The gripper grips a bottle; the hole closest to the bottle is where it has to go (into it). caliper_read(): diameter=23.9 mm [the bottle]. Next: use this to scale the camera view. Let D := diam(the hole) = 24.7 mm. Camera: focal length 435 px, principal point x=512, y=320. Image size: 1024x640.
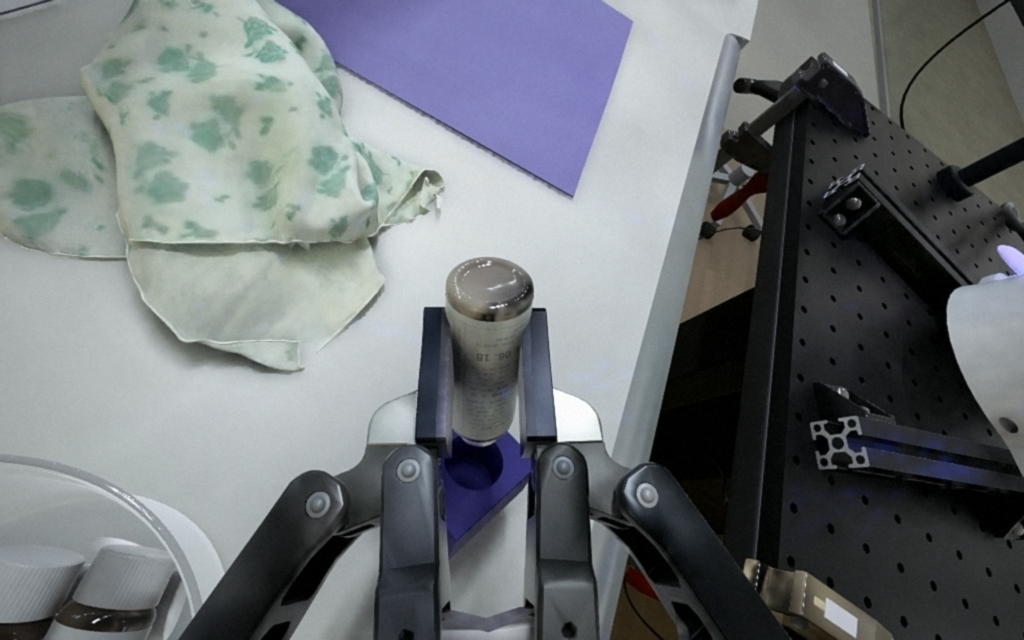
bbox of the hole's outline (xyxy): [443, 433, 503, 489]
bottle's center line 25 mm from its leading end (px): x=483, y=385
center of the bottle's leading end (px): x=480, y=427
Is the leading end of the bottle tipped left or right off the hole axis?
right
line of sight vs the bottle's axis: 33°
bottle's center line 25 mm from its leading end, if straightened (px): x=496, y=388
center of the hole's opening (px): x=474, y=460
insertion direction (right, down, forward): [-0.27, 0.69, 0.67]
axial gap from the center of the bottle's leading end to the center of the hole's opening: 23.2 mm
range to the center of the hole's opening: 18.8 cm
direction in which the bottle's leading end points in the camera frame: [-0.09, 0.72, 0.69]
